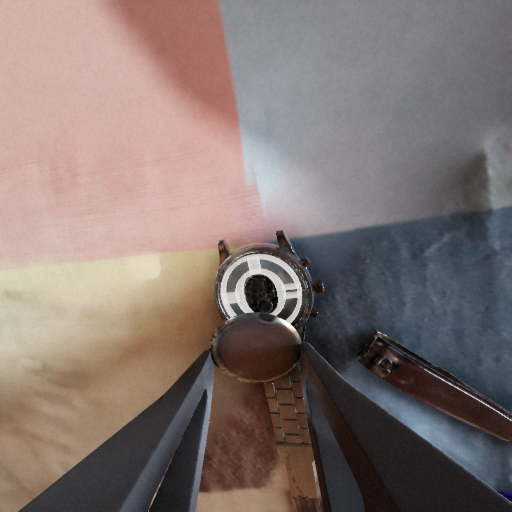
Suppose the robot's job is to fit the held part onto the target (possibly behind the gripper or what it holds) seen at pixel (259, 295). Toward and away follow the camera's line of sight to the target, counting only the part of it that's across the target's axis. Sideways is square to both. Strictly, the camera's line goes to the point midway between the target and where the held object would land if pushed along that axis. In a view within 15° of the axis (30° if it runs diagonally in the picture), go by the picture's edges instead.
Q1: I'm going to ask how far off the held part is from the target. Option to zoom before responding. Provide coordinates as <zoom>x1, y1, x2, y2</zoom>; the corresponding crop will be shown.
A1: <zoom>130, 230, 390, 490</zoom>
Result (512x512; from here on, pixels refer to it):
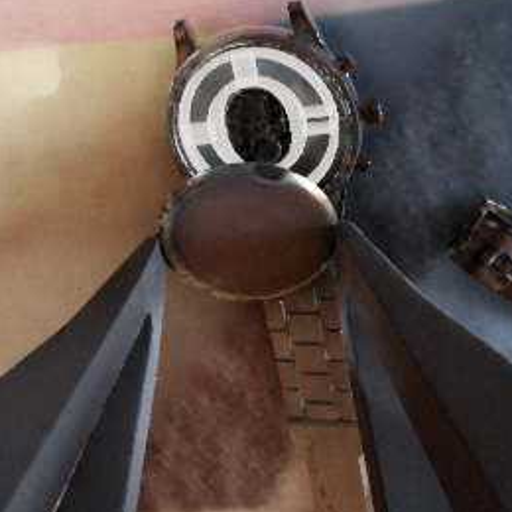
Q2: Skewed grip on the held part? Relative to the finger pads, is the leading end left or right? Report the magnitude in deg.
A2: Hard to tell from this view: probably between 32.0 deg left and 8.0 deg right. I'd look again from closer, or from another side.
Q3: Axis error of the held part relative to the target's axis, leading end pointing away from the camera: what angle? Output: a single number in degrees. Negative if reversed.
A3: -7.4
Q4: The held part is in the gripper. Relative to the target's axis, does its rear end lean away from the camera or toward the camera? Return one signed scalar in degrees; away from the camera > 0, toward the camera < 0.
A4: 7.4
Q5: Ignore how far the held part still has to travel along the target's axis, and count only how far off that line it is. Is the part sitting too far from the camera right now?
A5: Yes
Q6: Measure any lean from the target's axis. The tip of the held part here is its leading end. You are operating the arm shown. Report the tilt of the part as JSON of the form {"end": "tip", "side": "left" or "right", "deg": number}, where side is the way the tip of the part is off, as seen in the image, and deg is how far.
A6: {"end": "tip", "side": "left", "deg": 15.8}
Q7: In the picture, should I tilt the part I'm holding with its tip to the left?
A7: No
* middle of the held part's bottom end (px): (247, 232)
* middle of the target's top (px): (255, 129)
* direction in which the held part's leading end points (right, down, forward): [0.00, -0.43, 0.90]
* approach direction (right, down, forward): [0.21, -0.22, 0.95]
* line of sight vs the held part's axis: 45.5 deg
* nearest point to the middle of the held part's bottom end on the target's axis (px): (249, 141)
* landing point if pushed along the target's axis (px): (253, 216)
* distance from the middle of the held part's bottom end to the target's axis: 21.2 mm
